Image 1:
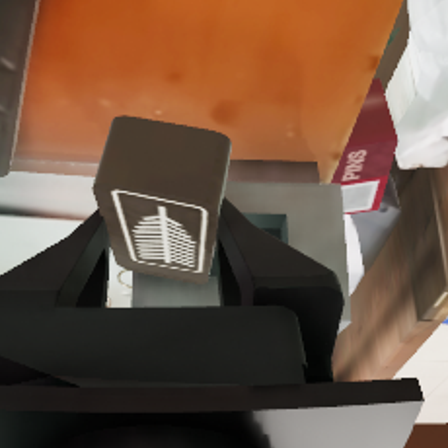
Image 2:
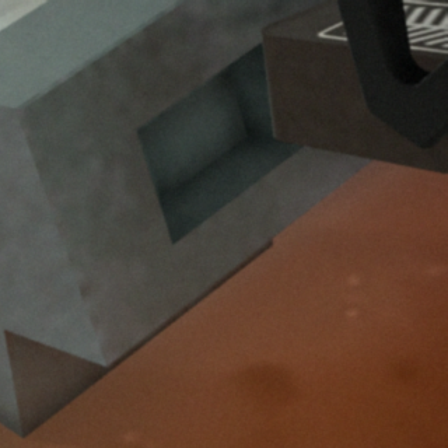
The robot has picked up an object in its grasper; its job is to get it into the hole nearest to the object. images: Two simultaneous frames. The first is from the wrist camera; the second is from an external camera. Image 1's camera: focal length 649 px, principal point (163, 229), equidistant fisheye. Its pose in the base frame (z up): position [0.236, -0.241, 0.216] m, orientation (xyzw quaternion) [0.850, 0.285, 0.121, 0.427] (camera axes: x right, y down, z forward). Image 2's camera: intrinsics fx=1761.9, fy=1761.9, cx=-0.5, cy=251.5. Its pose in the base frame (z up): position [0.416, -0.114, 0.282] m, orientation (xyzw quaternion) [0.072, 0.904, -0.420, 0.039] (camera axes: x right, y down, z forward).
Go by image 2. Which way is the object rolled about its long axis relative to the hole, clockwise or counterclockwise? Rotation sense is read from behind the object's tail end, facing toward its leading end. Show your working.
Across its leading end, its midline runs from (307, 8) to (318, 110)
Matched to the hole, that would run from (301, 11) to (325, 106)
So it's rolled about 11° clockwise
Final answer: clockwise
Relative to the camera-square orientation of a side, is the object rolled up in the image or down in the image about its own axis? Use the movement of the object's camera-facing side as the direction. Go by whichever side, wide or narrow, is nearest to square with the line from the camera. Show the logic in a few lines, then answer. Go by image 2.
Across its leading end, its midline runs from (307, 8) to (318, 110)
Square to the camera, that would run from (321, 6) to (305, 113)
So it's rolled about 22° down in the image
Final answer: down
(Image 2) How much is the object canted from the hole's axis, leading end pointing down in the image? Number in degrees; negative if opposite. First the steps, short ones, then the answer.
Leading end at (313, 60)
10 mm back along its center line: (351, 65)
If it were straight, that would be at (351, 65)
The difference has a component of 0.3 px up in the image
At about 5.08 px/mm, that's 0.3 / 5.08 = 0.1 mm
Its tail end leans asin(0.1 / 10) = 1° that way, so its leading end points down in the image
Final answer: 1
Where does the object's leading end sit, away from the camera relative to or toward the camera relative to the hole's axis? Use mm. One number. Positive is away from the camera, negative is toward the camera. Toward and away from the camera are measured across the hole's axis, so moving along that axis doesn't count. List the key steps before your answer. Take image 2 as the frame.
Image 2: leading end at (313, 60), hole at (223, 138)
Image 1: leading end at (168, 250), hole at (238, 244)
Let g be the gap along the axis, d the offset away from image 2's camera, and s the offset downward in image 2
s ≈ -18.4 mm
In image 2 it looks 14.6 mm out along the axis: 0.72 g + 0.7 d + 0.03 s = 14.6
In image 1 it looks -25.2 mm across the axis (right is positive): -0.93 d + 0.37 s = -25.2
Solving: g = 1.8 mm, d = 19.8 mm
Final answer: 19.8
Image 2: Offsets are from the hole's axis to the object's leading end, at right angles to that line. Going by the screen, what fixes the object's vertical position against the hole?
Bring it lower
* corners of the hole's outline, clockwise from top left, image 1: (187, 212), (286, 213), (289, 276), (186, 275)
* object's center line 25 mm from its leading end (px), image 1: (165, 225)
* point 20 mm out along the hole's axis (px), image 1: (242, 224)
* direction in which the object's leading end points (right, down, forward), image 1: [0.04, 0.37, 0.93]
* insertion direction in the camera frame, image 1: [0.03, 0.36, 0.93]
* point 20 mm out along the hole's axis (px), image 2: (297, 153)
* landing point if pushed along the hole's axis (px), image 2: (306, 59)
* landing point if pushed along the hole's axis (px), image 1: (168, 252)
